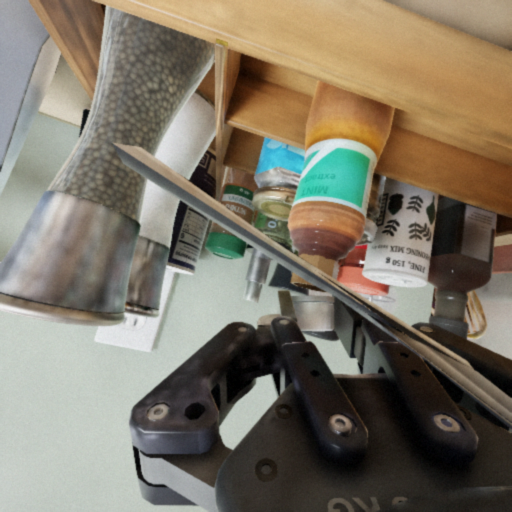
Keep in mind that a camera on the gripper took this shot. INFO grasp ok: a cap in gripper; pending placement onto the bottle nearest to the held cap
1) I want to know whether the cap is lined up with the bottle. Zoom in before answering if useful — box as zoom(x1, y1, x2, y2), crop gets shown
zoom(260, 250, 360, 350)
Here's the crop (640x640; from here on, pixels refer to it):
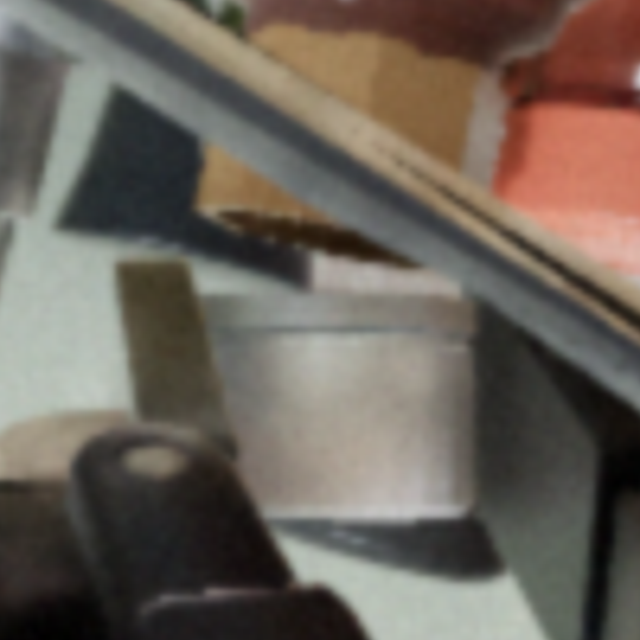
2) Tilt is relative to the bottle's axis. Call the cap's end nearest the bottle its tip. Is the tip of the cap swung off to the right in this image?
No.
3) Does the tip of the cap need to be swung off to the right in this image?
Yes.
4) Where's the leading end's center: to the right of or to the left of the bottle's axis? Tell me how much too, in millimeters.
left, 0.3 mm
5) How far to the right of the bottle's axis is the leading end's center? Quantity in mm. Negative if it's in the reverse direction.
-0.3
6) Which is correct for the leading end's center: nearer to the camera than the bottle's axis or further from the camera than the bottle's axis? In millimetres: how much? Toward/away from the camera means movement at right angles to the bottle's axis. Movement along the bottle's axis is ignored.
Unclear from this view: probably between 3.0 mm nearer and 17.0 mm further. I'd look again from closer, or from another side.
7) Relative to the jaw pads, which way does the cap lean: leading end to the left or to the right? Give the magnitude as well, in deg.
0°
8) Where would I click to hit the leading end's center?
(314, 303)
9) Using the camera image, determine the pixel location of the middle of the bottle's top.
(331, 240)
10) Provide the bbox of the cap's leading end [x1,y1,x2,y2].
[157, 290, 477, 313]
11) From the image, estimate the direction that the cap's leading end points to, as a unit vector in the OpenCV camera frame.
[0.01, -0.97, 0.22]
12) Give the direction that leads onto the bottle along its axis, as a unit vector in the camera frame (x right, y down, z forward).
[0.24, -0.95, 0.18]
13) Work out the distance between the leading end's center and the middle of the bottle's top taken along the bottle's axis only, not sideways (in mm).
4.6 mm
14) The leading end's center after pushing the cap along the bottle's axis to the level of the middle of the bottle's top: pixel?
(324, 255)
